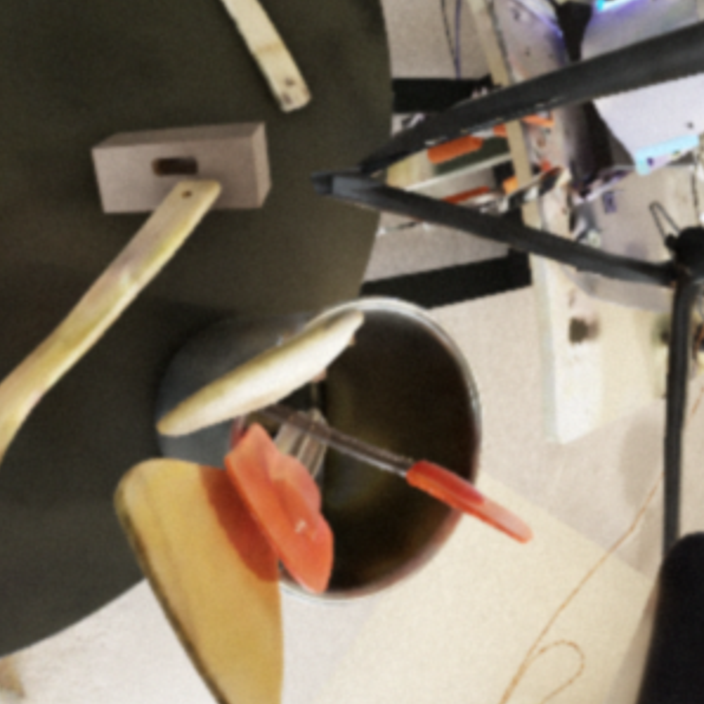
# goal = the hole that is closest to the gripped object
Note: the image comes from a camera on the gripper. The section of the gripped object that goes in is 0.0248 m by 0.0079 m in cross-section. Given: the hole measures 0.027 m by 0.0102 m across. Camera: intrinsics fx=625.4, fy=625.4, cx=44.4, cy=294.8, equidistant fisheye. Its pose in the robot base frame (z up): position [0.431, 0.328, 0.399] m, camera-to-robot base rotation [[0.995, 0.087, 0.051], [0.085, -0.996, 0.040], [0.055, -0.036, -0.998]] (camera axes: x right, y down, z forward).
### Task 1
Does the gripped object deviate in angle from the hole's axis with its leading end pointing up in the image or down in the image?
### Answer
up

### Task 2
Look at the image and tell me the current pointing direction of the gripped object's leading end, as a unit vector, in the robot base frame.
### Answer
[0.55, 0.65, -0.52]

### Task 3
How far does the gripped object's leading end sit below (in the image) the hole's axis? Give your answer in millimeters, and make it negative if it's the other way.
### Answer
6.2

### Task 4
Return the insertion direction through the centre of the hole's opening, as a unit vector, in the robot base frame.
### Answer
[0.47, 0.52, -0.72]

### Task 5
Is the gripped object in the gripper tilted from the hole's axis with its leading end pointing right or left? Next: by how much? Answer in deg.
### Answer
8 deg right

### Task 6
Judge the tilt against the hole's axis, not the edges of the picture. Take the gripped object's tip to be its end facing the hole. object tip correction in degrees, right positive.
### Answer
-8

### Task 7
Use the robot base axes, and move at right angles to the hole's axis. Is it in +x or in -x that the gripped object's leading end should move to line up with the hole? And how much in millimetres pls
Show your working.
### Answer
Move right ≈ -17.2 mm, along [0.88, -0.18, 0.44]
Move down in the image ≈ -6.2 mm, along [0.10, -0.84, -0.54]
x: -17.2 × 0.88 + -6.2 × 0.1 = -15.8 mm
Final answer: 15.8 mm -x
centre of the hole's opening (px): [174, 166]
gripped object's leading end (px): [201, 185]
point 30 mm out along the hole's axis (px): [157, 182]
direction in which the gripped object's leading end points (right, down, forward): [0.57, -0.58, 0.58]

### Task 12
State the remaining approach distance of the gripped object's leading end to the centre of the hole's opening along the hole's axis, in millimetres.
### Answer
Unclear at this size: roughly 0 to 25 mm. A closer look would settle it.
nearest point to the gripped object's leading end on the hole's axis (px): [172, 168]
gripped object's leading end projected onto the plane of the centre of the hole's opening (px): [203, 182]
